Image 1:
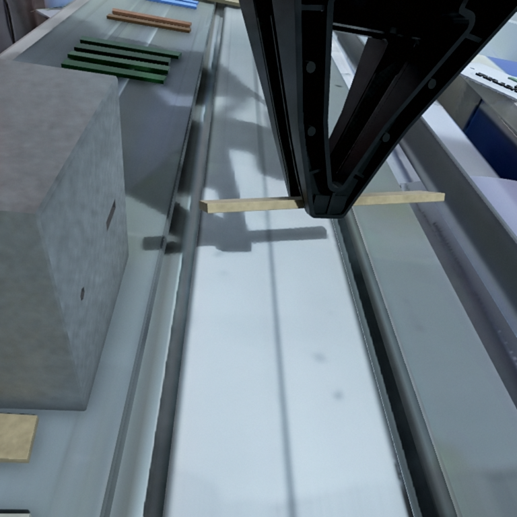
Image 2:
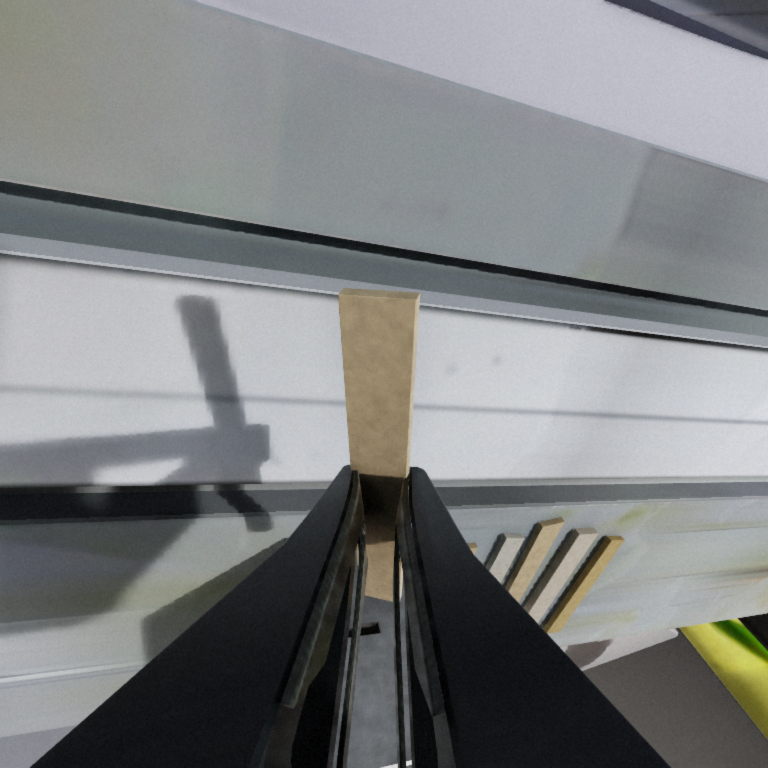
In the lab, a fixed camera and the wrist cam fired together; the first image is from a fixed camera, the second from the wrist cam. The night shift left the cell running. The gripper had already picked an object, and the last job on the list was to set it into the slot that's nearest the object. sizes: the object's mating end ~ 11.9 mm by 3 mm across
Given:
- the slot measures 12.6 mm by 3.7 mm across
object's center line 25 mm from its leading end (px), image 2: (379,540)
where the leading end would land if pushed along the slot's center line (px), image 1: (110,196)
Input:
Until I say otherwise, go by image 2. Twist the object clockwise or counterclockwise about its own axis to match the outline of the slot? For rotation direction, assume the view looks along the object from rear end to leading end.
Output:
counterclockwise
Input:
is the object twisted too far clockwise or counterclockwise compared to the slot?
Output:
clockwise
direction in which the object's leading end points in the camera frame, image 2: [0.01, 0.81, 0.58]
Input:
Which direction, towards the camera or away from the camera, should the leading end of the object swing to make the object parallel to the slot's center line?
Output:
towards
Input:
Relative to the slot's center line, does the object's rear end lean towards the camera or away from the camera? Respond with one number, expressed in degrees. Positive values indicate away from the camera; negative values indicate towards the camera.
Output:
-8
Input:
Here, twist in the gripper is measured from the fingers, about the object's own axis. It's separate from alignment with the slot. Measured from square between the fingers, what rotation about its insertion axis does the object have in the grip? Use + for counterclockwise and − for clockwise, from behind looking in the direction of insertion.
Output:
-14°
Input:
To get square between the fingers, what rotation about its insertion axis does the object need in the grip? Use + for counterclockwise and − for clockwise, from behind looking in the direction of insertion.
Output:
14°
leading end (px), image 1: (201,206)
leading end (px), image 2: (380,594)
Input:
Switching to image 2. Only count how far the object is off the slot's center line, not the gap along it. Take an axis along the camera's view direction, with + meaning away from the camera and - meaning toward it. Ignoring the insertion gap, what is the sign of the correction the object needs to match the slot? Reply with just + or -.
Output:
+
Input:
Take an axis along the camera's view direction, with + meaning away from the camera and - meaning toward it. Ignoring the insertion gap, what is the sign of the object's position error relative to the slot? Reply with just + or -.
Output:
-
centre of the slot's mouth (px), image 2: (360,629)
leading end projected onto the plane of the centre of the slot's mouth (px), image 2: (361,650)
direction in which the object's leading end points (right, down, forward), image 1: [-0.95, 0.09, -0.29]
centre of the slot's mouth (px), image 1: (111,214)
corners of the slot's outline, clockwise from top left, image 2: (340,626), (377,621), (380,632), (342,638)
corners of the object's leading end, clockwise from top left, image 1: (198,200), (204,204), (205,213), (199,209)
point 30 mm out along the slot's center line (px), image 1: (203,224)
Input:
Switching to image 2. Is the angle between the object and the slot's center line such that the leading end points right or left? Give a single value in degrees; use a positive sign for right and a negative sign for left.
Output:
11
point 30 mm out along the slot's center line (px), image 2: (379,572)
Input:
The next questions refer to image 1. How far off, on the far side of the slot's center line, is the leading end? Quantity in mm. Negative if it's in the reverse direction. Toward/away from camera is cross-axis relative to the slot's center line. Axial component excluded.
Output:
-3.1
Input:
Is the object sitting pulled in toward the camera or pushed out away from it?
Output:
Pulled in toward the camera, 3.1 mm.
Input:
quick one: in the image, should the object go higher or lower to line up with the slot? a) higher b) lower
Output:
b
